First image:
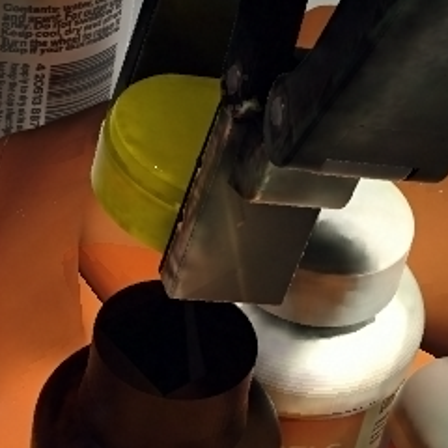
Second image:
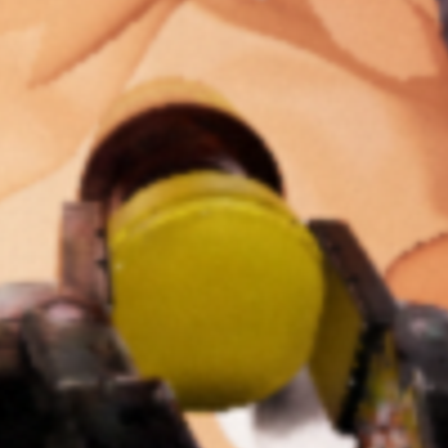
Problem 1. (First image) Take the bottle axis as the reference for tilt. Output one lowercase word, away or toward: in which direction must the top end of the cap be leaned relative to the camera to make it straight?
toward
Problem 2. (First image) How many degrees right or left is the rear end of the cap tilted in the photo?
7° right.
